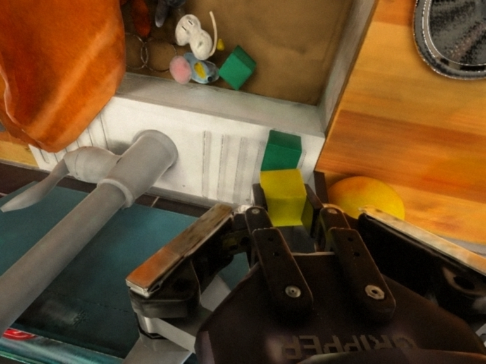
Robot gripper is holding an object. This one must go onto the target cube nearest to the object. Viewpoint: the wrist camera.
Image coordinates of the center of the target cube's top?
x=280, y=162
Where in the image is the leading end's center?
x=279, y=184
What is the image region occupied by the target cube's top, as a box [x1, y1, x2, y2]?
[259, 143, 302, 180]
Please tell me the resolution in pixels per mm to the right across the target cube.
1.2
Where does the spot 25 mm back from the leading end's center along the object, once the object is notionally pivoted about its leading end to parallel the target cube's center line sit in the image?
x=277, y=206
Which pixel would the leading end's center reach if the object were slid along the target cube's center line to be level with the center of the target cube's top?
x=280, y=166
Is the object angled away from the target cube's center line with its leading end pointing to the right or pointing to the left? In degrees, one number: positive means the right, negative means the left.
-10.2
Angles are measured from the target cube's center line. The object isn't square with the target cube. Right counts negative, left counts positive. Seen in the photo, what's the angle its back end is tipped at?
-10.2°
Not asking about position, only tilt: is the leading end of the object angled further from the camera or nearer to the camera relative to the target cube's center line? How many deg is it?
Nearer, 4.7°
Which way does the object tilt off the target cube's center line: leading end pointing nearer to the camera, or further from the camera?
Nearer
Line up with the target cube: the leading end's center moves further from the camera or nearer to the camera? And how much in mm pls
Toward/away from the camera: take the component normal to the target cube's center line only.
Nearer, 3.7 mm
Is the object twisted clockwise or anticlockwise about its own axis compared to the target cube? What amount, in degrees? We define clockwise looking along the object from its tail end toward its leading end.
Anticlockwise, 13.6°
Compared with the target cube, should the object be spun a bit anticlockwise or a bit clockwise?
clockwise
